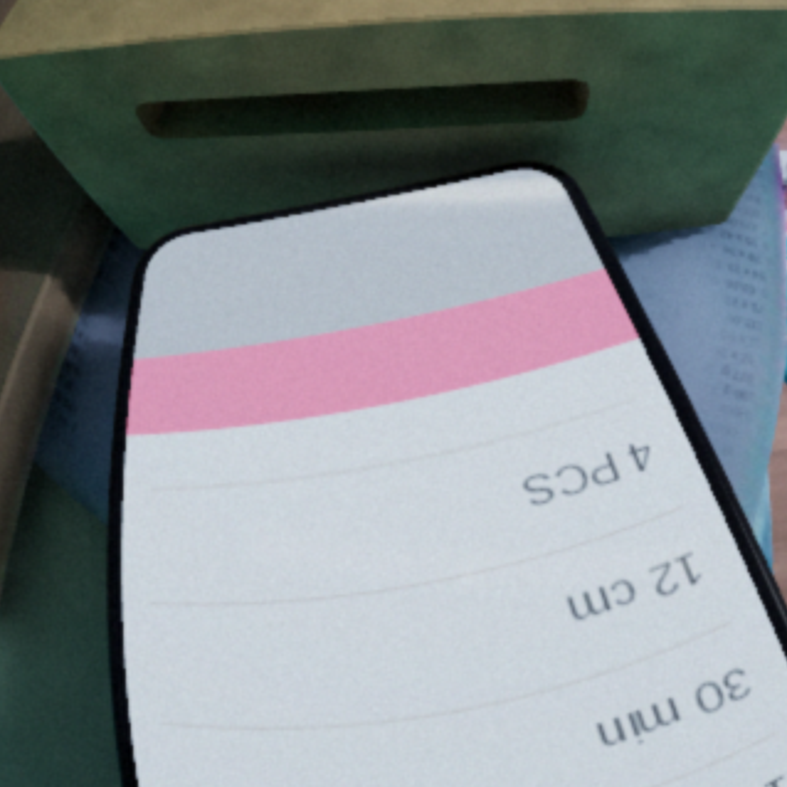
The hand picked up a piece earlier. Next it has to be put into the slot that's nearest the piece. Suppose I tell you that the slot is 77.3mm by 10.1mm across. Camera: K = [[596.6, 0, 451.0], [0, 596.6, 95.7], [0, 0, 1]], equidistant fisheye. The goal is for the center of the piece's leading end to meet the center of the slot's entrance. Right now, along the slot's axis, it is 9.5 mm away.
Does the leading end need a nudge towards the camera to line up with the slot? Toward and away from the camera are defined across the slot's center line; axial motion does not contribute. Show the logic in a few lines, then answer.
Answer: Leading end at (350, 207), slot at (349, 112)
Gap along the axis ≈ 9.5 mm
Pushed straight in, it lands at (354, 162)
Its miss has a component of 49.5 px away from the camera
Scale that way ≈ 3.52 px/mm
Offset = 49.5 / 3.52 = 14.1 mm
=> Yes

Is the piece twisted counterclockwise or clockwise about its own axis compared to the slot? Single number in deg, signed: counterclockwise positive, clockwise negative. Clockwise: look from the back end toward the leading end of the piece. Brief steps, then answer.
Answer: Across its leading end, its midline runs from (172, 239) to (536, 168)
Matched to the slot, that would run from (171, 239) to (536, 169)
So it's rolled about 0°
=> 0

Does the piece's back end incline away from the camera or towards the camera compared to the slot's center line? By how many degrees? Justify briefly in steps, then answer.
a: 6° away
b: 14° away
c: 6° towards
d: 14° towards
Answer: If it were straight, the piece would be seen about 60° from end-on
It's seen about 46° from end-on
Its back end leans 60 - 46 = 14° towards the camera, so its leading end points away from the camera
=> d

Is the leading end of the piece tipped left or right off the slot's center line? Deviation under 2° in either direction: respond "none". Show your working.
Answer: Leading end at (350, 207)
50 mm back along its center line: (397, 495)
If it were straight, that would be at (335, 511)
The difference has a component of 56.4 px right
At about 7.79 px/mm, that's 56.4 / 7.79 = 7.2 mm
Its back end leans asin(7.2 / 50) = 8° that way, so its leading end points left
=> Left

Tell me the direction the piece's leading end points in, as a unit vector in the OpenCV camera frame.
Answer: [-0.21, -0.58, 0.79]
